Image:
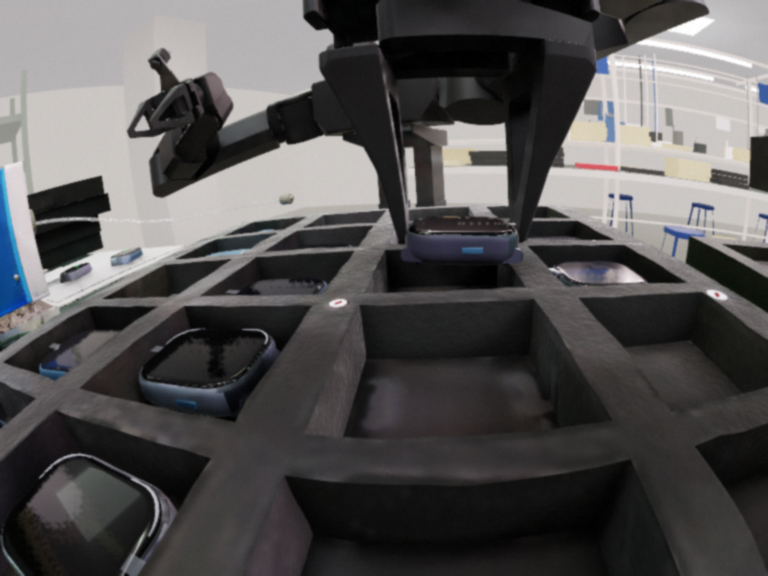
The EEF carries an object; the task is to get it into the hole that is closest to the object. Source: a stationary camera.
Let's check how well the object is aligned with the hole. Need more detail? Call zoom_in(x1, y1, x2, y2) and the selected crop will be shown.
zoom_in(230, 40, 620, 430)
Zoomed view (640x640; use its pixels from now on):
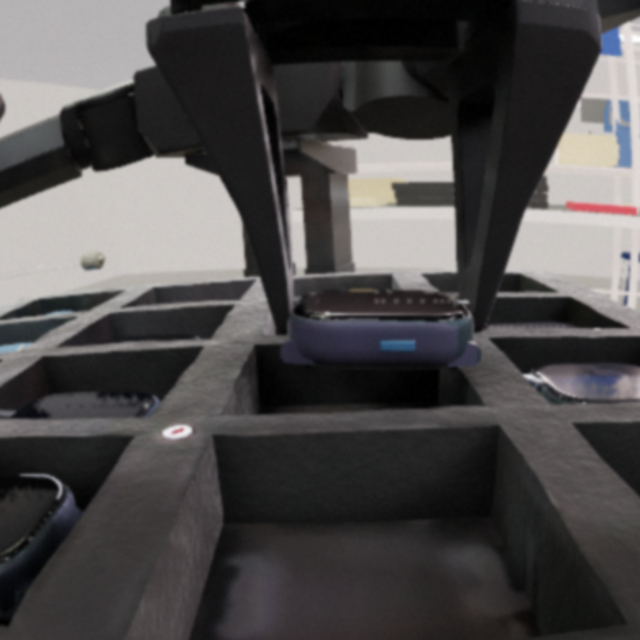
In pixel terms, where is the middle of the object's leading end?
(380, 354)
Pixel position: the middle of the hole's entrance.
(350, 370)
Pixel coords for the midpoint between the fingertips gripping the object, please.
(380, 327)
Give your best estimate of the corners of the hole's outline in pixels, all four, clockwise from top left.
(253, 344), (440, 338), (488, 409), (217, 416)
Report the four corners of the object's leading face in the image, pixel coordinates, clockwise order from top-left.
(311, 338), (446, 340), (462, 375), (298, 373)
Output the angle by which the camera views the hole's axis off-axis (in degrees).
72°
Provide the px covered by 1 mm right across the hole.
3.8
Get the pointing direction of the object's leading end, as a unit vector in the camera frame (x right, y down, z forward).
[0.06, 0.93, 0.37]
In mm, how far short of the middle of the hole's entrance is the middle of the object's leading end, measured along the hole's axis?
3.6 mm
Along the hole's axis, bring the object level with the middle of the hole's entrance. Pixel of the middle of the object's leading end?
(380, 368)
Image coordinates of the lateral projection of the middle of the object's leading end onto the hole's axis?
(349, 356)
